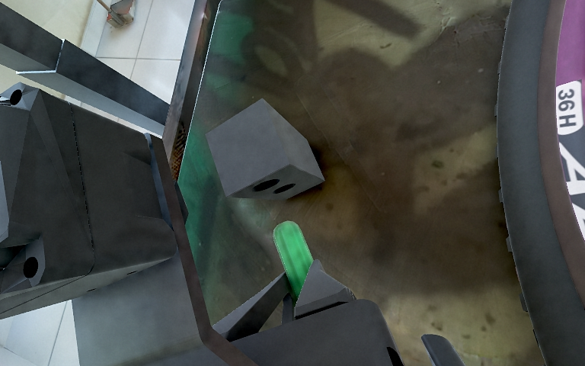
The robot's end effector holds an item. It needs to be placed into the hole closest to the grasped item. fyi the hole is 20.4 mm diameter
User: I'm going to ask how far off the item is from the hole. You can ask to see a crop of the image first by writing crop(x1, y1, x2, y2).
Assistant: crop(170, 150, 330, 310)
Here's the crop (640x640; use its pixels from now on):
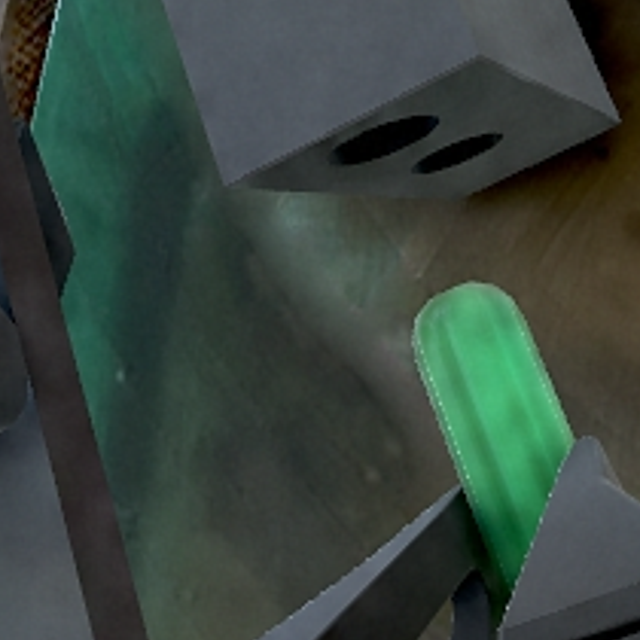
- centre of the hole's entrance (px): (383, 141)
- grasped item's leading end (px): (450, 289)
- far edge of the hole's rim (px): (389, 154)
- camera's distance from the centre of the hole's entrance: 15.7 cm
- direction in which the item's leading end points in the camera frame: [-0.38, -0.89, 0.25]
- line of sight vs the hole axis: 75°
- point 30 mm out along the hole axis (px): (446, 306)
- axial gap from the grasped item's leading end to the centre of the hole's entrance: 27.2 mm
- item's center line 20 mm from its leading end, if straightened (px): (494, 402)
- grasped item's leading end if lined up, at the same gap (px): (440, 290)
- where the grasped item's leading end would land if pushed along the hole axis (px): (395, 145)
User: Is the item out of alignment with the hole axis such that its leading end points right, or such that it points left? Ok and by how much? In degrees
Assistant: 1° left
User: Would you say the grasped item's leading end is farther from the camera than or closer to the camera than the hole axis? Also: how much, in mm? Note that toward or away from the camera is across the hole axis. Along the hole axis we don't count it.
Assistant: 5.7 mm farther
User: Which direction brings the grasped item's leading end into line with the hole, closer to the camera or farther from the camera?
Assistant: closer
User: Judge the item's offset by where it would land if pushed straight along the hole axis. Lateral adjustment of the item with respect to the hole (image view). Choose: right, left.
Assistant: Left
